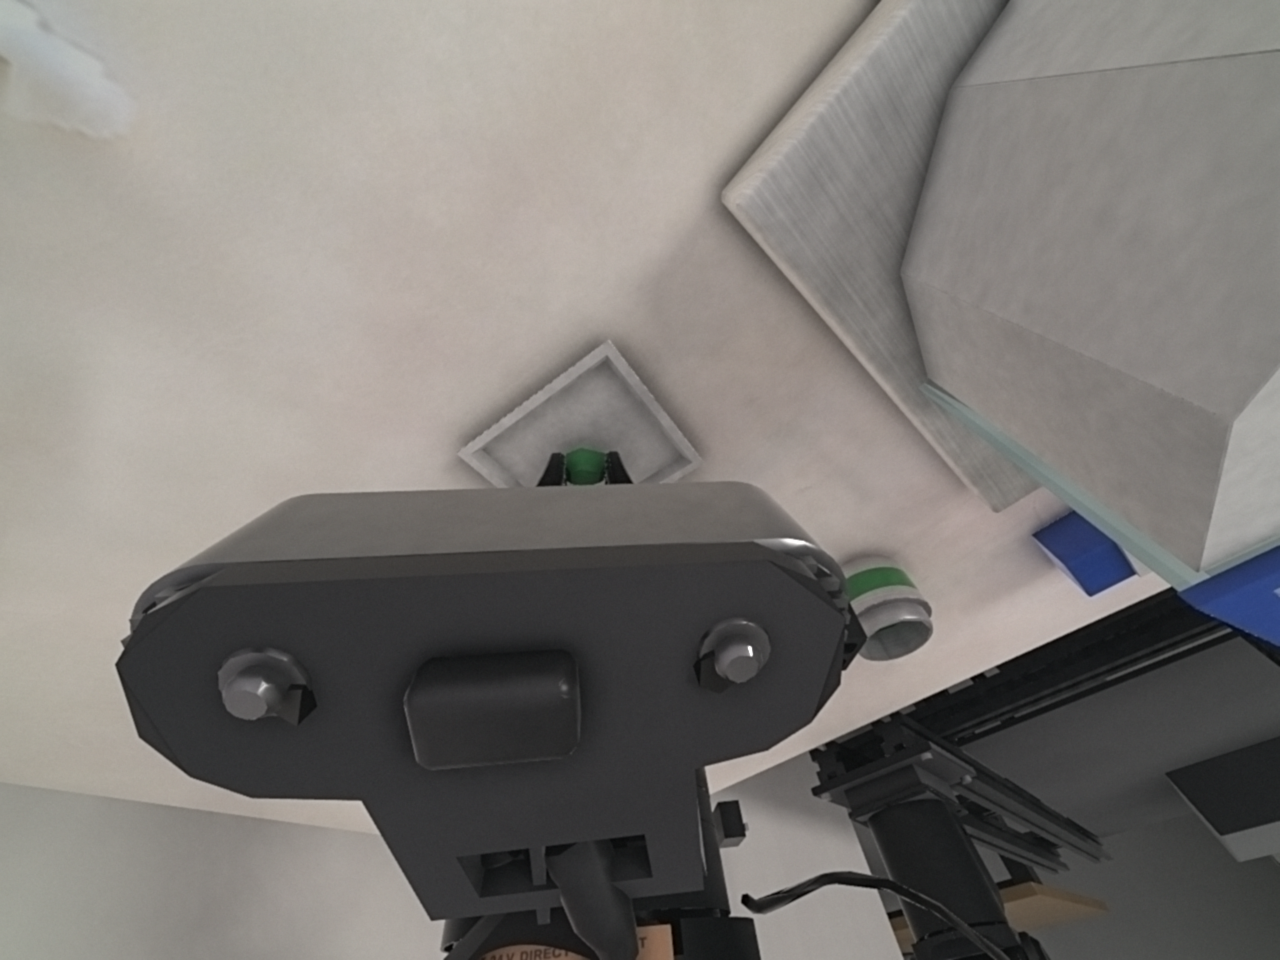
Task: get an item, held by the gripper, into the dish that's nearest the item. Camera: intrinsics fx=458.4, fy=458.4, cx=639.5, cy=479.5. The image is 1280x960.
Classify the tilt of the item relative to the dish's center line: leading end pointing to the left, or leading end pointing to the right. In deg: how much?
0°
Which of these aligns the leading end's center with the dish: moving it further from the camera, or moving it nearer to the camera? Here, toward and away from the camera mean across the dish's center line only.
Further
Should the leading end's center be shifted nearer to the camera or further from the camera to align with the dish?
Further
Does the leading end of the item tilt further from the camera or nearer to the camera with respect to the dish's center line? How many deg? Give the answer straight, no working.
5° nearer
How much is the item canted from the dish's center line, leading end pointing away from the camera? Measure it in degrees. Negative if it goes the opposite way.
-5
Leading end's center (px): (584, 459)
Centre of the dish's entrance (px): (584, 458)
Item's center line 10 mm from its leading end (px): (584, 473)
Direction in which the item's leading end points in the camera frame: [-0.09, -0.67, 0.74]
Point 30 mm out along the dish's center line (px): (584, 501)
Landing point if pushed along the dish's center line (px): (584, 453)
